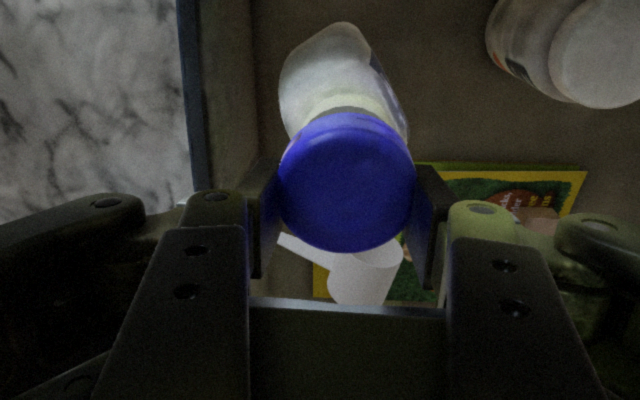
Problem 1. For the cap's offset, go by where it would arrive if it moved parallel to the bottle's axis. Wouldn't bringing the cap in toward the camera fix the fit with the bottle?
No
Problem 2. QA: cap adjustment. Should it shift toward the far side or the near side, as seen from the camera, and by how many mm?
Far side, 3.7 mm
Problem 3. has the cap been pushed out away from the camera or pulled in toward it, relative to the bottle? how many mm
pulled in toward the camera, 3.7 mm
